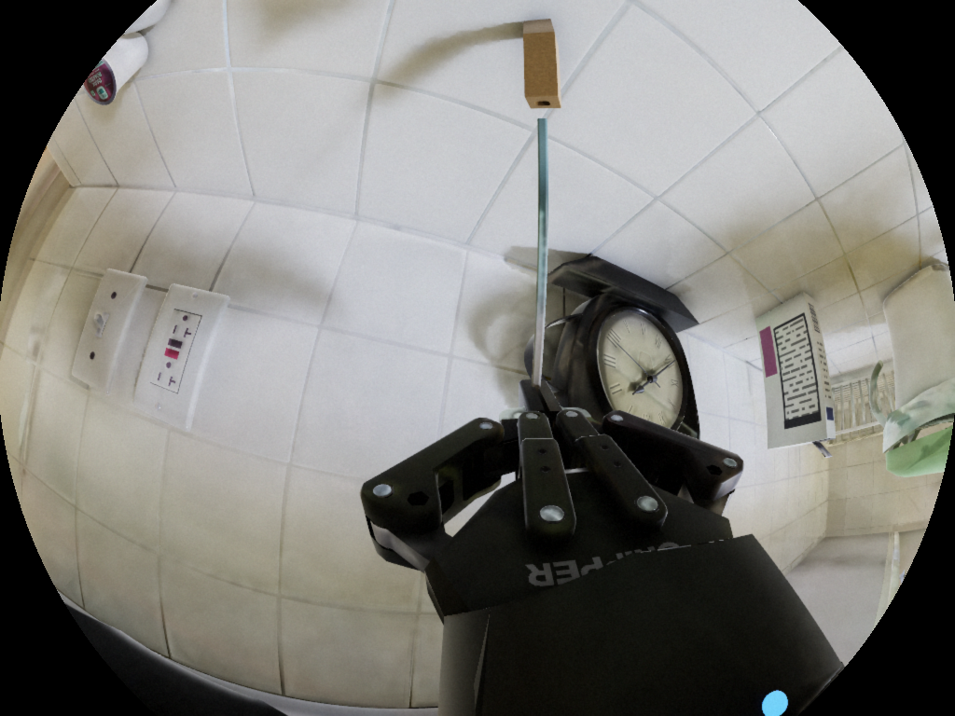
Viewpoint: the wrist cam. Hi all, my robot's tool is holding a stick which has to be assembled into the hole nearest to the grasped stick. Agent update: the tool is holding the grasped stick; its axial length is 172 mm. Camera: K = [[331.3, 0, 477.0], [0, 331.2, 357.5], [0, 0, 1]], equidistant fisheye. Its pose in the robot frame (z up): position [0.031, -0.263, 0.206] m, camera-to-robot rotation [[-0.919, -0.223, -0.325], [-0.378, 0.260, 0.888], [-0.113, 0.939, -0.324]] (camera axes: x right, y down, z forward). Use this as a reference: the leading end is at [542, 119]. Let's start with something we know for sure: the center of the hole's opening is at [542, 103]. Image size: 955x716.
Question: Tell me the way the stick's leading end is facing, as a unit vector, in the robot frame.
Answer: [0.32, -0.54, -0.78]
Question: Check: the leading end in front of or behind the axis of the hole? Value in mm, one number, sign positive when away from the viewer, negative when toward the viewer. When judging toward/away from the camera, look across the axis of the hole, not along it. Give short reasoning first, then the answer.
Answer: Leading end at [542, 119], hole at [542, 103]
Gap along the axis ≈ 9.4 mm
Pushed straight in, it lands at [542, 101]
Its miss has a component of 1.7 px toward the viewer
Scale that way ≈ 0.89 px/mm
Offset = 1.7 / 0.89 = 1.9 mm
So: -1.9
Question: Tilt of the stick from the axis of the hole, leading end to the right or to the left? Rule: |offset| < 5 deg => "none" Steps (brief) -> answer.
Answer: Leading end at [542, 119]
50 mm back along its center line: [543, 225]
If it were straight, that would be at [541, 225]
The difference has a component of 1.4 px to the right
At about 2.31 px/mm, that's 1.4 / 2.31 = 0.6 mm
Its tail end leans asin(0.6 / 50) = 1° that way, so its leading end points to the left
So: none
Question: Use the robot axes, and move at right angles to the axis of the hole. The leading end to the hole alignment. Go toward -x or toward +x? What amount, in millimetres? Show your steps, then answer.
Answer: Move to the right ≈ 0.2 mm, along [-0.86, -0.51, 0.01]
Move away from the viewer ≈ 1.9 mm, along [-0.41, 0.68, -0.61]
x: 0.2 × -0.86 + 1.9 × -0.41 = -1.0 mm
So: -x, 1.0 mm
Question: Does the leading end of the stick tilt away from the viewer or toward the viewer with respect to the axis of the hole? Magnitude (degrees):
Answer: Toward, 1 deg
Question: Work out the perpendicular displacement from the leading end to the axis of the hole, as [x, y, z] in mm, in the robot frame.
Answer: [-0.9, 1.2, -1.2]
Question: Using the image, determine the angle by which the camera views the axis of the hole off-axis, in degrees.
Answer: 64 deg
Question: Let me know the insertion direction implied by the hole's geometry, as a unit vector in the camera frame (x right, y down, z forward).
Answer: [0.02, -0.95, -0.32]
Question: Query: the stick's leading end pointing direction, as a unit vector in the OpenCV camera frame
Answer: [0.00, -0.94, -0.33]
